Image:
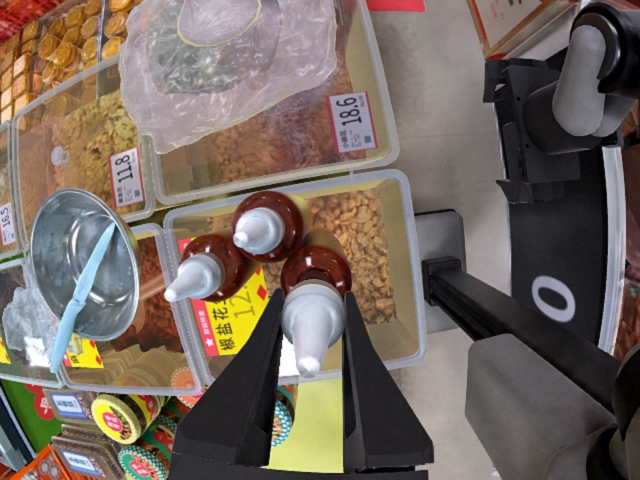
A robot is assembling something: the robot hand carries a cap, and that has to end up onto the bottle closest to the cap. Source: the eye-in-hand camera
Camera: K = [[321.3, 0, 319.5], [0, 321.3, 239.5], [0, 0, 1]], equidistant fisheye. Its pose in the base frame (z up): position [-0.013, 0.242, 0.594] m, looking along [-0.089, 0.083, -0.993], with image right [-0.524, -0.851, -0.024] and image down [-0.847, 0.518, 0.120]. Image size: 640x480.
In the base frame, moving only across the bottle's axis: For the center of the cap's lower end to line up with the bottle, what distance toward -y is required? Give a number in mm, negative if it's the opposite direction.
-3.9

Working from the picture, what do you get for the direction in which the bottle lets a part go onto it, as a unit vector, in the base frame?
[0.00, 0.00, -1.00]

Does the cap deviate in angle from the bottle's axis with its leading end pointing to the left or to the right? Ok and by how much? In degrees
1° left

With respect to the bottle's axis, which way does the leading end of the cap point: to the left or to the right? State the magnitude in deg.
1° left

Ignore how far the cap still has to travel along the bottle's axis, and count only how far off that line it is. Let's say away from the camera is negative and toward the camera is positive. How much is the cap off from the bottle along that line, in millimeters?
+5.3 mm

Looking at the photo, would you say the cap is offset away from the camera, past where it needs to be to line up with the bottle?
No

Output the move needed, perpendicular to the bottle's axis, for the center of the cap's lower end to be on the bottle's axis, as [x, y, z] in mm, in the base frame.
[-3.7, 3.9, 0.0]

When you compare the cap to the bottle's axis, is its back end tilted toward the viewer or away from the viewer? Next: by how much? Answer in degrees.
1° away

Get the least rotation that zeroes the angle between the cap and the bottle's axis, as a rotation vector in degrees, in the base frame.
[-1, 1, 0]
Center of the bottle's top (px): [314, 294]
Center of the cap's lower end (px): [313, 307]
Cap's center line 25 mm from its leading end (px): [312, 328]
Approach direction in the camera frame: [0.02, -0.12, 0.99]
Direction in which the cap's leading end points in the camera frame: [0.01, -0.13, 0.99]
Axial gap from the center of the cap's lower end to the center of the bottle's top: 38.2 mm
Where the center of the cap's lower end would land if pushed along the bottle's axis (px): [316, 286]
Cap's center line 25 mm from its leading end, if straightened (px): [311, 327]
